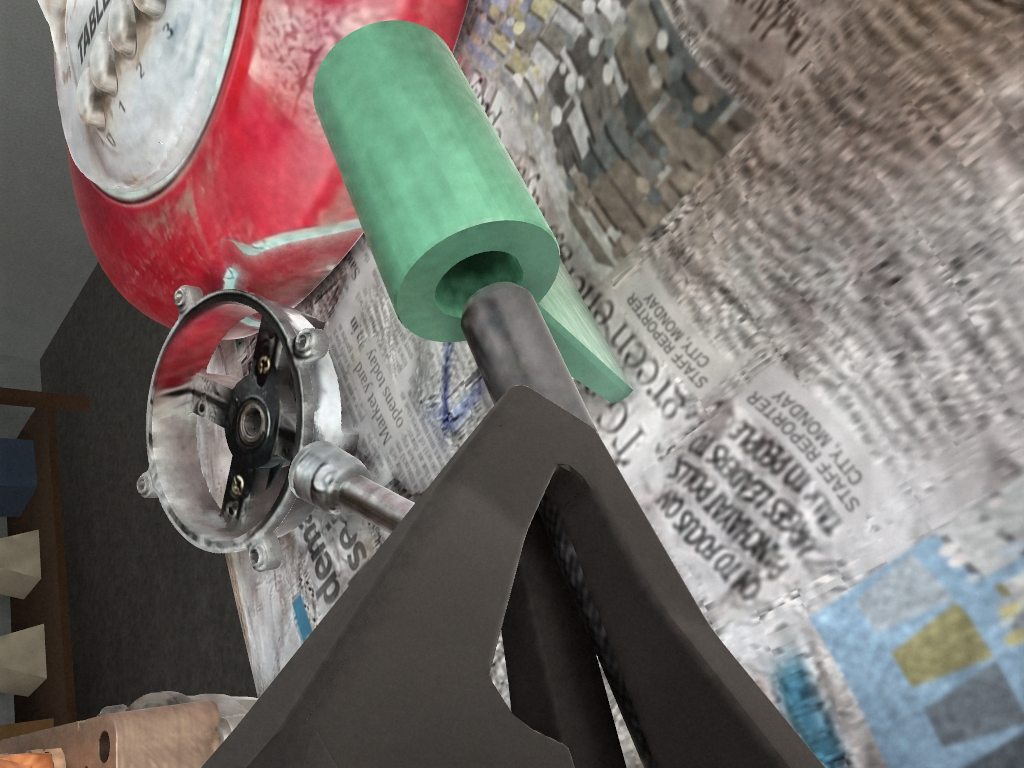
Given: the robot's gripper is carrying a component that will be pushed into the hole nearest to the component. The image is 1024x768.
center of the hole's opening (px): [480, 285]
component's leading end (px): [492, 301]
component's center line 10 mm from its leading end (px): [515, 350]
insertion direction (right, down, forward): [-0.36, -0.78, 0.51]
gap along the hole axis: 2.4 mm
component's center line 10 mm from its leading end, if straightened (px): [515, 348]
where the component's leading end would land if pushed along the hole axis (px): [487, 290]
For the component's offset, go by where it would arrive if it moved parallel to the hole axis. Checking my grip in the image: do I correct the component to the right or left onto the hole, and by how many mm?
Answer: Left, 0.7 mm
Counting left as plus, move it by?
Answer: 0.7 mm
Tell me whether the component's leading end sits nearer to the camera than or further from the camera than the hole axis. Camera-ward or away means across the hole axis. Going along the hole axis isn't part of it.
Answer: further
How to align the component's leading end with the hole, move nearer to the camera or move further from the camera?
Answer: nearer
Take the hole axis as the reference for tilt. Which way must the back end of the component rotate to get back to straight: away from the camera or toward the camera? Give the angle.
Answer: Toward the camera, 4°
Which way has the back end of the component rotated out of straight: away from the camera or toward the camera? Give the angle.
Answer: Away from the camera, 4°
